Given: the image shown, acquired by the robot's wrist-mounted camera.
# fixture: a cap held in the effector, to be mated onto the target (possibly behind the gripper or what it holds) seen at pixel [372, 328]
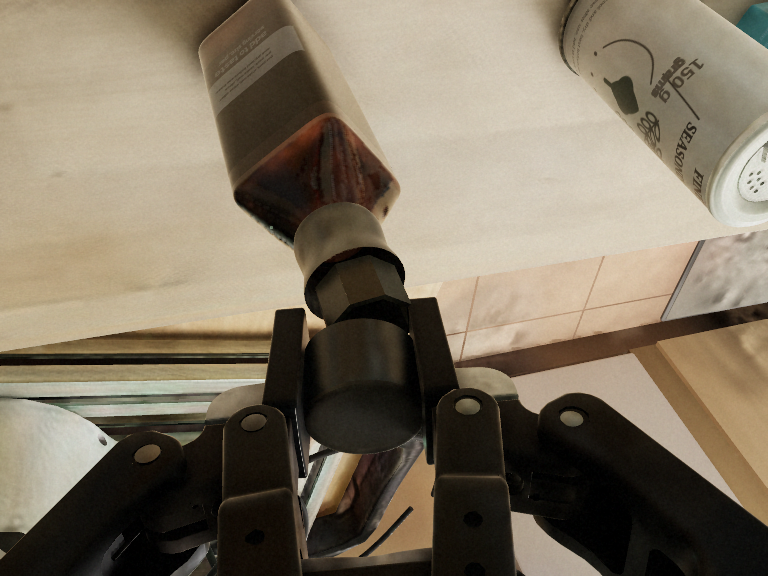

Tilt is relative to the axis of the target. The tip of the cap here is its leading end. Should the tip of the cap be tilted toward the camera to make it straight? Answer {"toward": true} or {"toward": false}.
{"toward": true}
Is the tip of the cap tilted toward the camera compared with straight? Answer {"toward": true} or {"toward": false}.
{"toward": false}
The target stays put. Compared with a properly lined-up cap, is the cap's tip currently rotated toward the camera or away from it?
The tip is rotated 3° away from the camera.
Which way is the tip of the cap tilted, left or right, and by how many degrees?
Right, 12 degrees
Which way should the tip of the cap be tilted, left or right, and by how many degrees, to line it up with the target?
Left, 12 degrees
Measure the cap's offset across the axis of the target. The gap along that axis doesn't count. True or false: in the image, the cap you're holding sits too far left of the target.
True
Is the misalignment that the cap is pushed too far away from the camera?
Yes
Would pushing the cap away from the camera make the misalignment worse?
Yes
